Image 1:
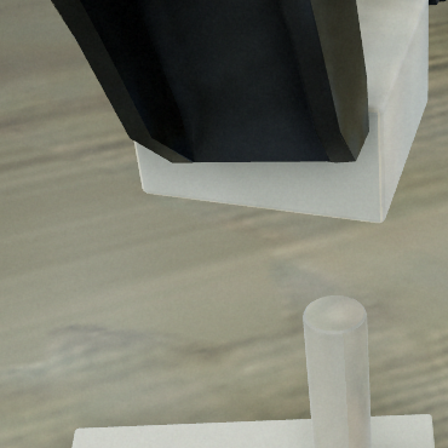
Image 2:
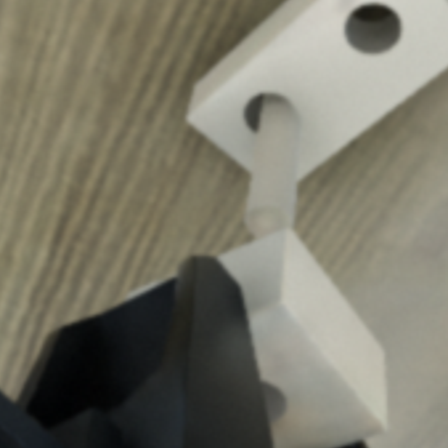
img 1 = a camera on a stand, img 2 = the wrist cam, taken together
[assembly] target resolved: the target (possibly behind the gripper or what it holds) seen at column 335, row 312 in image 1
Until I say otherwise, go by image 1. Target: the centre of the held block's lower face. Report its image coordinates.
x=293, y=146

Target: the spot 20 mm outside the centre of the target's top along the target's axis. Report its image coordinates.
x=328, y=193

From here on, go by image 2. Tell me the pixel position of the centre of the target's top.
x=268, y=223

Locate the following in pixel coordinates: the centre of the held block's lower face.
x=259, y=322

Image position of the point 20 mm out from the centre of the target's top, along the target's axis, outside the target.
x=259, y=302

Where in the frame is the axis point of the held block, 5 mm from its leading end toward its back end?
x=256, y=347

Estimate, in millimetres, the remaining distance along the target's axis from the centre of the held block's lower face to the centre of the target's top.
29 mm

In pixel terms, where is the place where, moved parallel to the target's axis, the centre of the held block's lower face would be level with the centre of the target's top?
x=272, y=203

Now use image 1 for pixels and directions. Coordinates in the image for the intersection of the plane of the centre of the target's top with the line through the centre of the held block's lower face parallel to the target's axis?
x=308, y=325

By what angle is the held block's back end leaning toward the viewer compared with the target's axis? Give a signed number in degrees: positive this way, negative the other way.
-0.1

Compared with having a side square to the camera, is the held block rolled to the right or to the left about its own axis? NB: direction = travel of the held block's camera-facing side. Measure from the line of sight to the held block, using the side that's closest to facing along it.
Left

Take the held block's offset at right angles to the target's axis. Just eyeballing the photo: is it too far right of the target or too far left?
It's too far left.

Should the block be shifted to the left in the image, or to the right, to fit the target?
It should be shifted to the right.

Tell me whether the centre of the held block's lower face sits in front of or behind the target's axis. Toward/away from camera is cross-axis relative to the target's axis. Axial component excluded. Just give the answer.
In front

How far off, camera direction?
3 mm too close to the camera.
